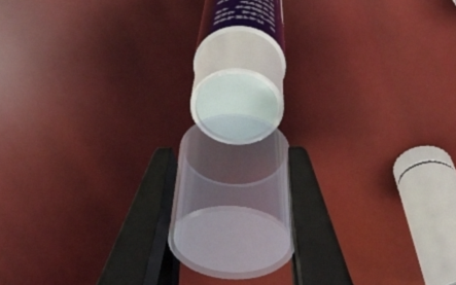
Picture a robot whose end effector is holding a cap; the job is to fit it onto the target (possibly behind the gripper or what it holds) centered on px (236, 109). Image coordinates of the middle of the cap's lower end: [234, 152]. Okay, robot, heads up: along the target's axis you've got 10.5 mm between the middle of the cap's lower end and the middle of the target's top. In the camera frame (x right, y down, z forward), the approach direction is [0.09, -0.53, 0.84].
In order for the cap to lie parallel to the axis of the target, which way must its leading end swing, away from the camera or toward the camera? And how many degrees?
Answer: away, 9 deg
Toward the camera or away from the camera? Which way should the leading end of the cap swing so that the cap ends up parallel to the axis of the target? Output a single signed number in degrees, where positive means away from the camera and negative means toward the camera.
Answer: 9
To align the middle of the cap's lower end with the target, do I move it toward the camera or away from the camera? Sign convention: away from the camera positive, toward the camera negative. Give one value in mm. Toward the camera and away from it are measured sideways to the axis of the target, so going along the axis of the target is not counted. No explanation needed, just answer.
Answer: -5
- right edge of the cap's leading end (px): [289, 155]
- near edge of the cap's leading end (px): [237, 113]
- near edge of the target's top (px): [239, 69]
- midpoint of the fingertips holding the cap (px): [231, 156]
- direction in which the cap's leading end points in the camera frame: [0.07, -0.66, 0.75]
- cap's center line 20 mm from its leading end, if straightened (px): [230, 216]
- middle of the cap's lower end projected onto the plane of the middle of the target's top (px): [236, 124]
